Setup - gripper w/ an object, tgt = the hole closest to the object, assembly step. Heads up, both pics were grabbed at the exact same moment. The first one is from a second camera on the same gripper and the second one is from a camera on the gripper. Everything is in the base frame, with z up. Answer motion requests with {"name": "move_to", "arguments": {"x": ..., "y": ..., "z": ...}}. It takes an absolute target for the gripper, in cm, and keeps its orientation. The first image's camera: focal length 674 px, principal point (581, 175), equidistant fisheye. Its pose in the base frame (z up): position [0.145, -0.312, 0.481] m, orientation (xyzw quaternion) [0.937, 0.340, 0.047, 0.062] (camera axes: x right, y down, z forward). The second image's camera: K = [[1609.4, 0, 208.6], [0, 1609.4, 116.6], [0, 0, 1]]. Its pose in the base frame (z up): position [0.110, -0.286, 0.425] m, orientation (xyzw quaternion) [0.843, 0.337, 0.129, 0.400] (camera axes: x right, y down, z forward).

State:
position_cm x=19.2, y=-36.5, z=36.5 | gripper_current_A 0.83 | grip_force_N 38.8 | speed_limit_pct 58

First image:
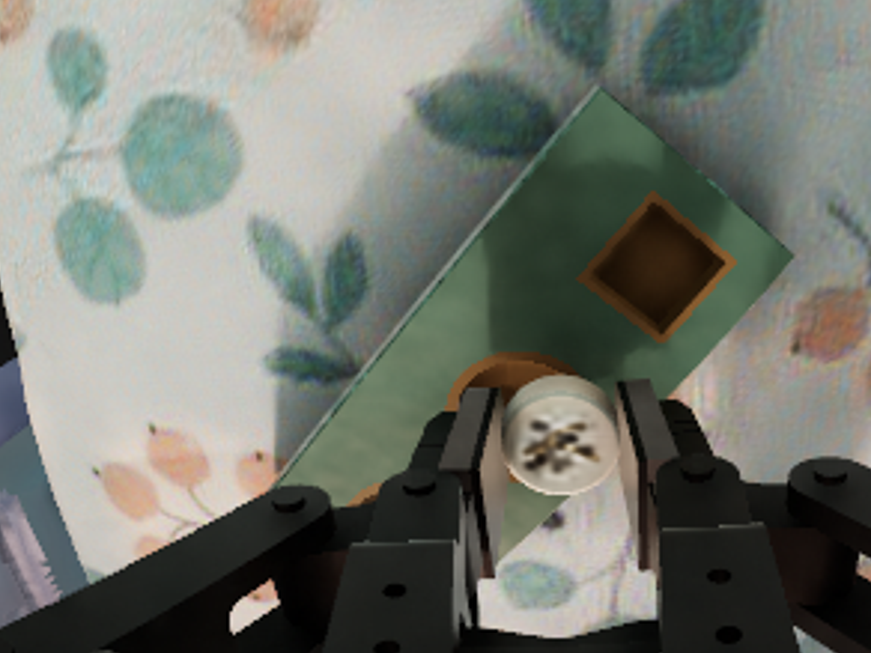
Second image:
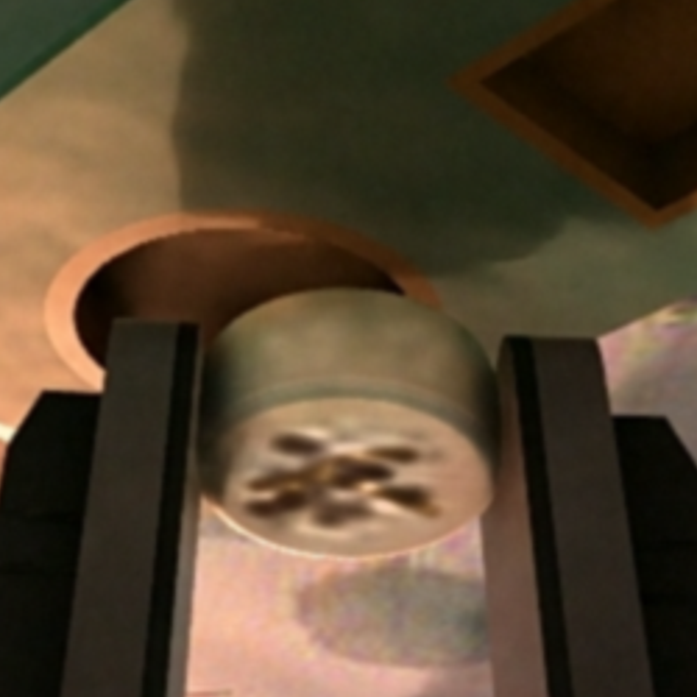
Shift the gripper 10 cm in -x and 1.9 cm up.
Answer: {"name": "move_to", "arguments": {"x": 9.2, "y": -36.5, "z": 38.4}}

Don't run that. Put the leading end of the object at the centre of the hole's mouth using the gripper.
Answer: {"name": "move_to", "arguments": {"x": 18.6, "y": -37.1, "z": 36.0}}
